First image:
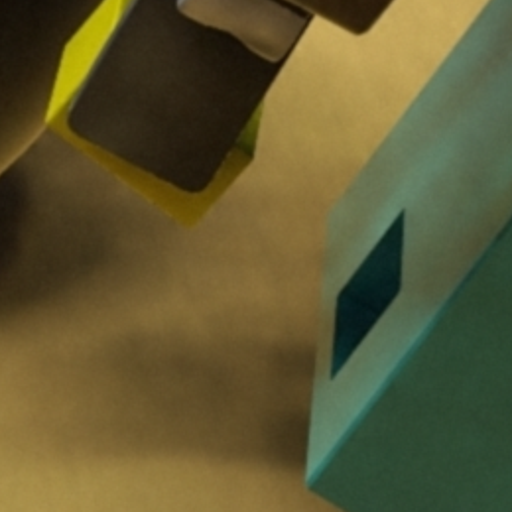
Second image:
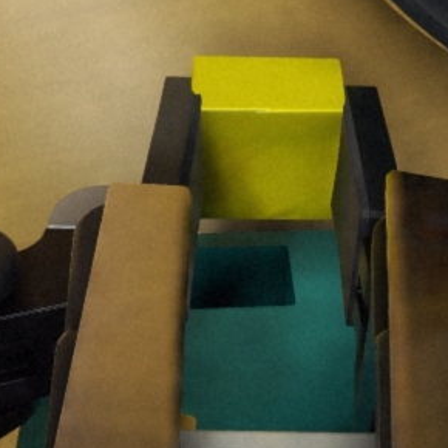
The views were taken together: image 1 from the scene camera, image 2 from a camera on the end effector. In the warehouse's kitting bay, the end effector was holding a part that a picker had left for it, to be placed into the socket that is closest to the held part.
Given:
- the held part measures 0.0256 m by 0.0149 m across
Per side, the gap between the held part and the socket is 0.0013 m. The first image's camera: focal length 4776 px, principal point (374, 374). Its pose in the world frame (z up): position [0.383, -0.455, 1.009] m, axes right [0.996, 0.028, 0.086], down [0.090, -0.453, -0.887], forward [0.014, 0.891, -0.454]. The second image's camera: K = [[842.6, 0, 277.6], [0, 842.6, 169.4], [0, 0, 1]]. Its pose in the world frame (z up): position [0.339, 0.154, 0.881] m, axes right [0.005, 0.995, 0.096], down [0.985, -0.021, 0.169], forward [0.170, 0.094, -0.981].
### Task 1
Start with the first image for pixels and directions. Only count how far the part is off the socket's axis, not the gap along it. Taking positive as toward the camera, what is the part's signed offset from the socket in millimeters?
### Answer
-5 mm

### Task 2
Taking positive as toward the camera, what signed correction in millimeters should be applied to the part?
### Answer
+5 mm

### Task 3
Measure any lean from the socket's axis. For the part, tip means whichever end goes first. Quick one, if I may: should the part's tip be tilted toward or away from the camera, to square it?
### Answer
Toward

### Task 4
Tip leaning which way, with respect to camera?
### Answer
Away from the camera.

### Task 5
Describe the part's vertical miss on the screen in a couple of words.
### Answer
Too far up

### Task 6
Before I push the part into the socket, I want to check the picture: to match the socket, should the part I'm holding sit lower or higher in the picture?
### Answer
lower

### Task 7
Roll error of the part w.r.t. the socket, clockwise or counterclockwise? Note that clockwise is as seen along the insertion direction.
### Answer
Clockwise

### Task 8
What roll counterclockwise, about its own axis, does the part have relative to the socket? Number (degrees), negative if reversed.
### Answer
-3

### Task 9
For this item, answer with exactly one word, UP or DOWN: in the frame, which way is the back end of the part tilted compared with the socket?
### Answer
UP

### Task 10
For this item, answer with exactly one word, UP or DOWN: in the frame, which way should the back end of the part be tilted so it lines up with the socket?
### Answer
DOWN
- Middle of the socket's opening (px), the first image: (367, 293)
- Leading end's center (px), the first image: (230, 155)
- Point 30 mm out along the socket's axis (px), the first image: (192, 183)
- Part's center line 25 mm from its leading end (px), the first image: (90, 52)
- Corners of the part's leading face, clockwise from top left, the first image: (269, 80), (255, 159), (190, 232), (206, 151)
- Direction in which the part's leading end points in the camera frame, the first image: [0.78, 0.57, 0.26]
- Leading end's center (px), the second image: (262, 191)
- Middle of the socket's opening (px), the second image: (225, 276)
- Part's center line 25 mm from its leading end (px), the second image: (267, 86)
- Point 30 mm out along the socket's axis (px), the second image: (225, 165)
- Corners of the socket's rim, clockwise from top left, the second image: (158, 249), (287, 245), (296, 305), (157, 310)
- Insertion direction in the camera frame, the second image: [-0.04, 0.78, 0.63]
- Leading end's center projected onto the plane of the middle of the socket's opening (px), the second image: (258, 289)
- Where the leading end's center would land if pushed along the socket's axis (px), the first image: (384, 252)
